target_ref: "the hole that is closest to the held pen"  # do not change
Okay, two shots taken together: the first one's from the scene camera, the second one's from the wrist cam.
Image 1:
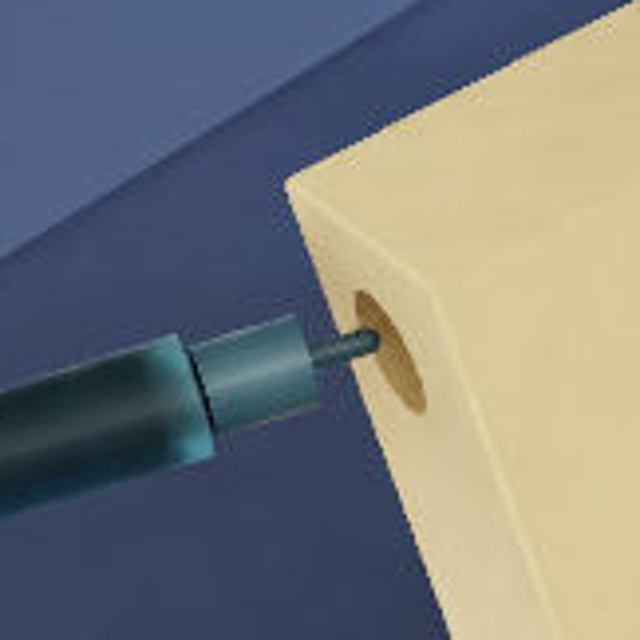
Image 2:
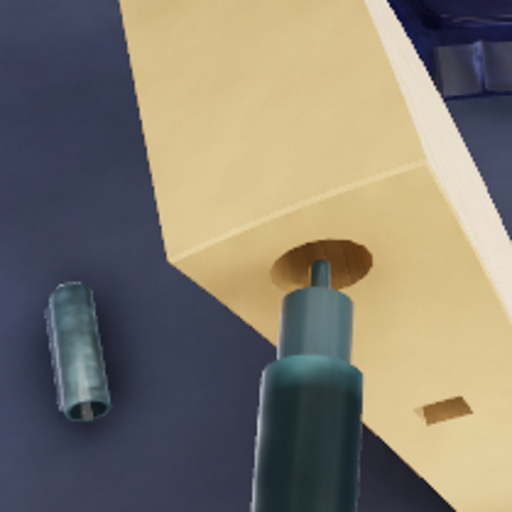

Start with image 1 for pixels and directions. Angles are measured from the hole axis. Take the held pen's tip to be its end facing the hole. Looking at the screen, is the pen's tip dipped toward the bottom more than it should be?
Yes

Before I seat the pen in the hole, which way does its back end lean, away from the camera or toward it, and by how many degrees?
Away from the camera, by 9 degrees.

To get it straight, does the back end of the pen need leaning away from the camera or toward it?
Toward the camera

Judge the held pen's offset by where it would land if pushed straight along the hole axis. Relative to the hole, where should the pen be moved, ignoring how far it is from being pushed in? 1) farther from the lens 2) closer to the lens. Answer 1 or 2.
1

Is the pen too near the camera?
Yes

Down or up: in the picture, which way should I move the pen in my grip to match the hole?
down

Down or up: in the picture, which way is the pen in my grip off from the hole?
up

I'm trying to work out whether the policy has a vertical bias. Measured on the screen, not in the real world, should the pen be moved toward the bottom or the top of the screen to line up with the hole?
Bottom
